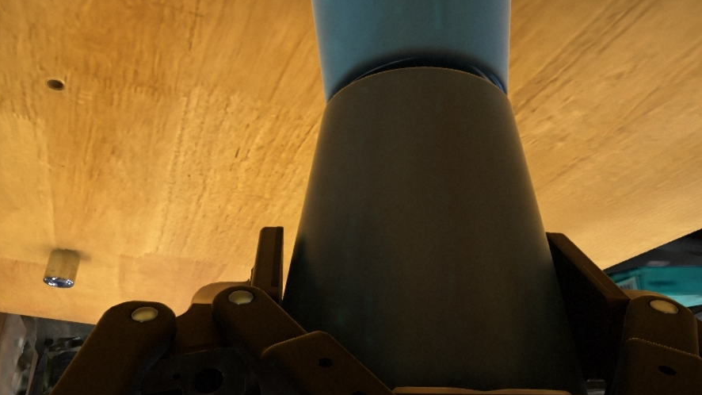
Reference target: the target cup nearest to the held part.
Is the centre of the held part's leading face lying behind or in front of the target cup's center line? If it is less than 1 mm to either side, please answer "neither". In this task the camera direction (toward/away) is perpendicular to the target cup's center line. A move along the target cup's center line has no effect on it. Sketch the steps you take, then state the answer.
Leading end at (414, 116), target cup at (415, 118)
Gap along the axis ≈ 3.9 mm
Pushed straight on, it lands at (413, 106)
Its miss has a component of 11.8 px toward the viewer
Scale that way ≈ 1.94 px/mm
Offset = 11.8 / 1.94 = 6.1 mm
Final answer: in front
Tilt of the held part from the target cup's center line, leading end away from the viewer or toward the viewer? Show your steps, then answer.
Leading end at (414, 116)
50 mm back along its center line: (416, 281)
If it were straight, that would be at (422, 274)
The difference has a component of 7.3 px away from the viewer
At about 1.33 px/mm, that's 7.3 / 1.33 = 5.5 mm
Its tail end leans asin(5.5 / 50) = 6° that way, so its leading end points toward the viewer
Final answer: toward
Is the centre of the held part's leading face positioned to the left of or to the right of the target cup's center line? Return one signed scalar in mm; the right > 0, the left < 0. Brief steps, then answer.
Leading end at (414, 116), target cup at (415, 118)
Gap along the axis ≈ 3.9 mm
Pushed straight on, it lands at (413, 106)
Its miss has a component of 0.7 px to the left
Scale that way ≈ 3.33 px/mm
Offset = 0.7 / 3.33 = 0.2 mm
Final answer: -0.2
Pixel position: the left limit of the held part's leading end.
(324, 121)
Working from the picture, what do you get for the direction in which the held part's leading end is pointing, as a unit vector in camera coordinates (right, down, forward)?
[0.06, -0.93, 0.37]
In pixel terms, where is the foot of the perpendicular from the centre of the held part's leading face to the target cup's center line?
(415, 128)
